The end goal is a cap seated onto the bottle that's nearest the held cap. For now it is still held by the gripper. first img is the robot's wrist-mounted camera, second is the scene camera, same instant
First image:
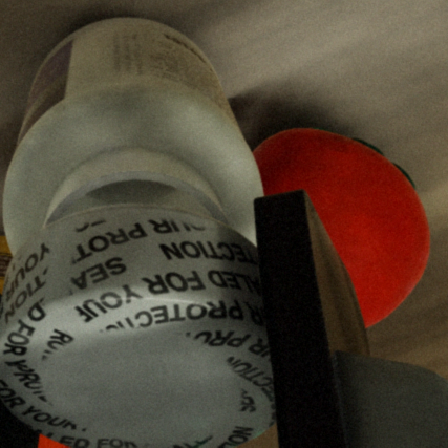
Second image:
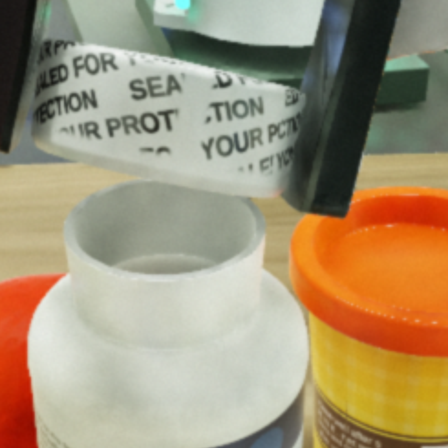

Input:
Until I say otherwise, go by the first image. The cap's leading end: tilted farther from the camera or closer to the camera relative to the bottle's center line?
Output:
closer

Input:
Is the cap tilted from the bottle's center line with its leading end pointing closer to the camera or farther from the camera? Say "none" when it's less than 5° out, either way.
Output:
closer

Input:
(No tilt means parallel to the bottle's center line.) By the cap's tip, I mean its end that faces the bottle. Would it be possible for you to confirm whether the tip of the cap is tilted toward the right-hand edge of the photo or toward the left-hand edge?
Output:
It is tilted toward the right-hand edge.

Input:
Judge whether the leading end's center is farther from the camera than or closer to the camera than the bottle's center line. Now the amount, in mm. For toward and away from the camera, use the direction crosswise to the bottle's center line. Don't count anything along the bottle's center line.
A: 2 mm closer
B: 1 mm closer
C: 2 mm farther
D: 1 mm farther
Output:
A

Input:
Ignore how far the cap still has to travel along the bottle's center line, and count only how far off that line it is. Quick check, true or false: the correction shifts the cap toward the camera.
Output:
False
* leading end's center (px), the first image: [138, 285]
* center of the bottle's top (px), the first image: [137, 266]
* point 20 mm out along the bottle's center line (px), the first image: [141, 334]
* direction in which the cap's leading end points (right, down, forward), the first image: [0.05, -0.63, 0.77]
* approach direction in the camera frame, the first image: [0.03, -0.23, 0.97]
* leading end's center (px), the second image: [157, 172]
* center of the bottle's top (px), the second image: [164, 223]
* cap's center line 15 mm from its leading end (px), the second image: [176, 74]
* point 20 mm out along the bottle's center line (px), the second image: [161, 106]
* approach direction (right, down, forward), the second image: [0.02, 0.89, 0.46]
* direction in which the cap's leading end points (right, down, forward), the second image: [-0.19, 0.98, 0.07]
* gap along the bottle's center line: 10 mm
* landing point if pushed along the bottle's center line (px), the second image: [159, 229]
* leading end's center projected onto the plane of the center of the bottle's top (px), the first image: [136, 255]
